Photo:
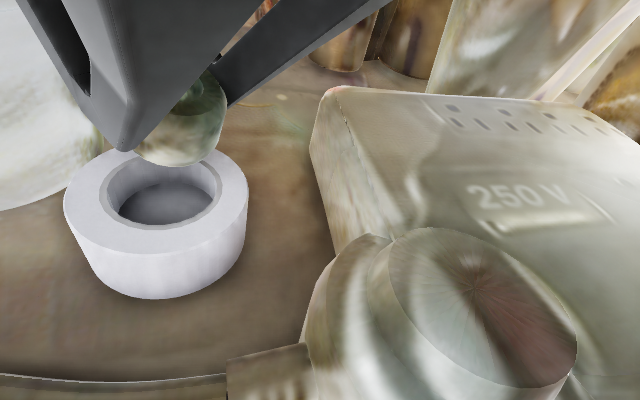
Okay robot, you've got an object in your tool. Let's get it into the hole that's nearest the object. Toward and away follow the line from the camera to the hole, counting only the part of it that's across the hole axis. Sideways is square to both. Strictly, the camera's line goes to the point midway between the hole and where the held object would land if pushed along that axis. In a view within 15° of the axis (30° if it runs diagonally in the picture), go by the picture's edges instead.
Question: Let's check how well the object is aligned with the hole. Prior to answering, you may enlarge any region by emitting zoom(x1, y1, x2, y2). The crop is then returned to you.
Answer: zoom(30, 60, 260, 290)
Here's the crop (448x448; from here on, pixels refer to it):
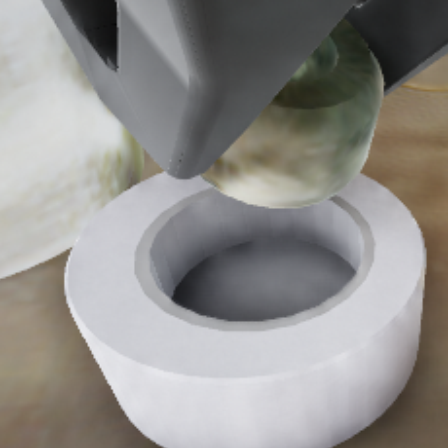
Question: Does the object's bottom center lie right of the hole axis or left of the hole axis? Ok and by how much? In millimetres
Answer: 3.3 mm right
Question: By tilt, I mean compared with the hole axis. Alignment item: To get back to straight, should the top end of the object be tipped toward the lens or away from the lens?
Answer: The top end should be tipped 14° away from the lens.
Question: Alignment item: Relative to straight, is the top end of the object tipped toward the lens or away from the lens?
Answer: The top end is tipped 14° toward the lens.
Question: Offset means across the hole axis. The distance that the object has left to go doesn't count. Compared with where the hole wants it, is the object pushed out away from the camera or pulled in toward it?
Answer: Pushed out
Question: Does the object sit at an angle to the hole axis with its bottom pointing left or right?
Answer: left
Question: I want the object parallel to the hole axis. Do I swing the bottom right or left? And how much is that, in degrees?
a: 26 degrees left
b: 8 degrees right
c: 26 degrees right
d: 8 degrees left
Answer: b
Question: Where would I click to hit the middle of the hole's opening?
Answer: [262, 246]
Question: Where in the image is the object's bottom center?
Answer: [274, 143]
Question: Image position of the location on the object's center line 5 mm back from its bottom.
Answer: [277, 117]
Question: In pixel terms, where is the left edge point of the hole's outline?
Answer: [147, 259]
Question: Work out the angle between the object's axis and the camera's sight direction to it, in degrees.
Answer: 42
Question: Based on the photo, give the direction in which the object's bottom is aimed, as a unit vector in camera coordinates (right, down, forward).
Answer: [-0.43, 0.51, 0.75]
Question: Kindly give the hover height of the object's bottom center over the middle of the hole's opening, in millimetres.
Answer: 6.7
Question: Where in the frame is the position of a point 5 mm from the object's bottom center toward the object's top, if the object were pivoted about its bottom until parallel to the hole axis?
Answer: [270, 111]
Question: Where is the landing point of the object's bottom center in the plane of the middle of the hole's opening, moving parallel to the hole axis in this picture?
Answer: [280, 182]
